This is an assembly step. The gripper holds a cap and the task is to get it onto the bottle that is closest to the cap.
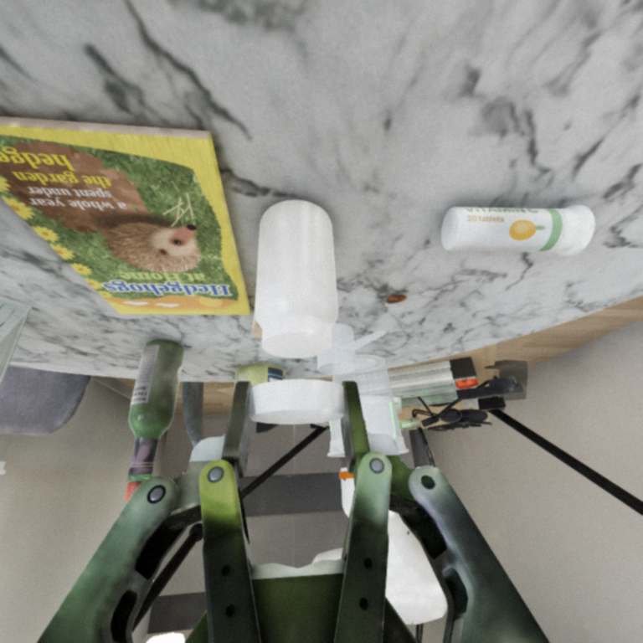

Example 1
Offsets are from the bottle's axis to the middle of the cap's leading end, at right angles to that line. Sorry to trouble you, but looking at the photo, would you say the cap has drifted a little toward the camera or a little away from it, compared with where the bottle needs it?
toward
